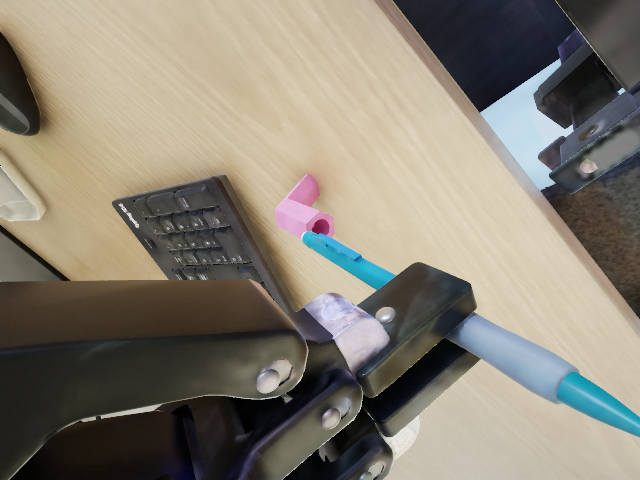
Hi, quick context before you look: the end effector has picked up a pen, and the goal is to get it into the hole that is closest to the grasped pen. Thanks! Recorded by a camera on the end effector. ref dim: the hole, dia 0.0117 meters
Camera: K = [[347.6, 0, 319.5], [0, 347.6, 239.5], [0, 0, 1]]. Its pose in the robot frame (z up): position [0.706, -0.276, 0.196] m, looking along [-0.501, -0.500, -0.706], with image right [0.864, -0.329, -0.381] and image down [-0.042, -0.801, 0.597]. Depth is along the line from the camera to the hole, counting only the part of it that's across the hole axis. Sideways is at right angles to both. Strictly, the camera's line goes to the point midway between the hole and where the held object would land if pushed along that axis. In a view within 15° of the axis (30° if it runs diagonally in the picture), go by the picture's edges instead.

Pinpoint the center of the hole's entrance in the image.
(320, 229)
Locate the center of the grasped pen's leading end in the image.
(306, 236)
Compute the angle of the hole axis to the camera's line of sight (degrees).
36.6
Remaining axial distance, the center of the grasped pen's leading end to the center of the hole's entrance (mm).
1.2 mm
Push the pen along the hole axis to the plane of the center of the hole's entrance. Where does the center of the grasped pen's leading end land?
(305, 236)
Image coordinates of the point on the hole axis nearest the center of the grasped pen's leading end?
(321, 229)
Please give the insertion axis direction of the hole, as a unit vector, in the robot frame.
[-0.85, 0.00, -0.52]
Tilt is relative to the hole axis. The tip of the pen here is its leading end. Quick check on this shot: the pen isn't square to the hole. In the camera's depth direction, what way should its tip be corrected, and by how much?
Toward the camera, 8.0°
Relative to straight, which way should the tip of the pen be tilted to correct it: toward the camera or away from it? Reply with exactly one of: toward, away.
toward
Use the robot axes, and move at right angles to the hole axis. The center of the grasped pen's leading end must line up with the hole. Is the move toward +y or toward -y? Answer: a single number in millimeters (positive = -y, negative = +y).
1.8
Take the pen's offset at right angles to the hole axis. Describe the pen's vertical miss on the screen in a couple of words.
Too far down
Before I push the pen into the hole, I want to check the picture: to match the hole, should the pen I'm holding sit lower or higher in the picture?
higher
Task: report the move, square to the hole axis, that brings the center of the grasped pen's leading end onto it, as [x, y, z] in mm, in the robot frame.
[5.3, -1.8, -8.6]
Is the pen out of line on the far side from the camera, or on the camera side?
On the camera side, 7.3 mm.
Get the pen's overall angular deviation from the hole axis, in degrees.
8.0
